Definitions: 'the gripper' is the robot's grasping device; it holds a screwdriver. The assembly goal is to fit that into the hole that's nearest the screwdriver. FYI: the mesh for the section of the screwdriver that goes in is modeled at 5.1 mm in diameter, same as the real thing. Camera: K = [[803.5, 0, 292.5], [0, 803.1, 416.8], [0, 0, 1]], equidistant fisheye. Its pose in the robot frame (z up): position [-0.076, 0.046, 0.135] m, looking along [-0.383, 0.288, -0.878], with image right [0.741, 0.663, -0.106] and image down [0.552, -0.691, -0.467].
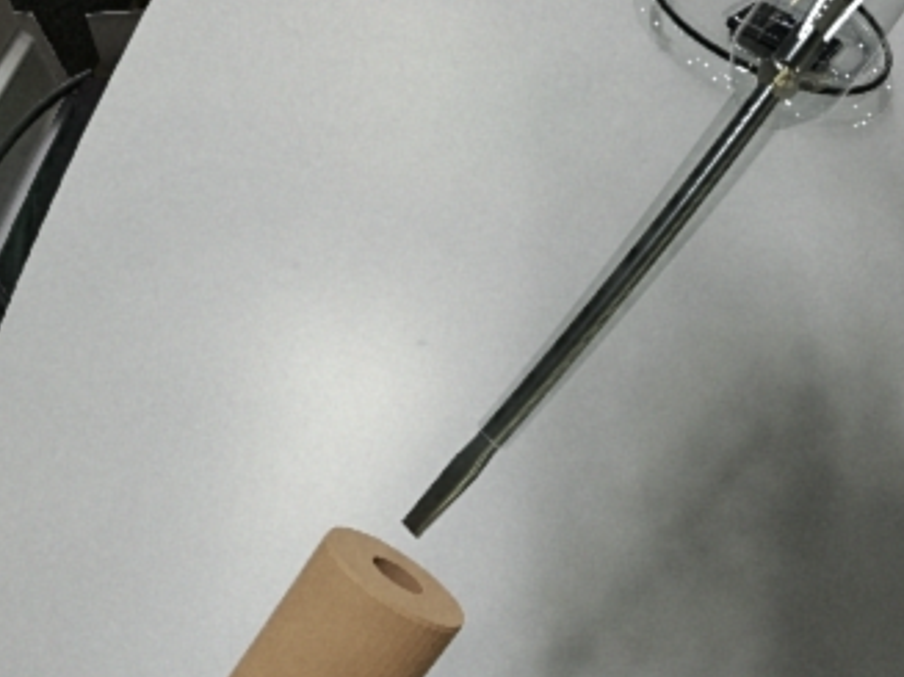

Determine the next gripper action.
Swing the screwdriver's rear end 7 degrees left, pivoting on its leading end. Shift the screwdriver 1.7 mm right and 8.5 mm toward the camera. Then push it straight in.
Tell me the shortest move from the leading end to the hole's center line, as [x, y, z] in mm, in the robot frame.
[3.3, -4.0, 7.0]
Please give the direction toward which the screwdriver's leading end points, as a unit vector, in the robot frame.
[-0.13, -0.86, -0.50]
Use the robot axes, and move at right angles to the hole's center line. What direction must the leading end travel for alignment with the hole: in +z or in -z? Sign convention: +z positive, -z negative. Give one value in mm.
7.0
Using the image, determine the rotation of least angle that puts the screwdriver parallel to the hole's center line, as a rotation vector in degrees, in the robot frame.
[0, -4, 6]
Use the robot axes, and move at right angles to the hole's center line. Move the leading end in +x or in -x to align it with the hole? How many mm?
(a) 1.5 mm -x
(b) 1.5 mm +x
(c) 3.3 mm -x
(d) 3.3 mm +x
d
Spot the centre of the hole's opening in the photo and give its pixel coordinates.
(397, 574)
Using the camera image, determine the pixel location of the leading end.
(409, 530)
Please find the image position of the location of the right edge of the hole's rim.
(422, 592)
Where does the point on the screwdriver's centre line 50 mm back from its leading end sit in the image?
(702, 179)
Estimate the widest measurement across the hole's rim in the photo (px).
60 px
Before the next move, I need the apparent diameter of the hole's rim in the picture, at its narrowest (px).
17 px
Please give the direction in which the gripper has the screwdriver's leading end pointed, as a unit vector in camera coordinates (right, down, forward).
[-0.61, 0.75, 0.24]
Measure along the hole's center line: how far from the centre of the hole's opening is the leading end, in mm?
2.5 mm
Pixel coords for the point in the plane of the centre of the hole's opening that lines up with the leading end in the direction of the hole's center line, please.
(396, 548)
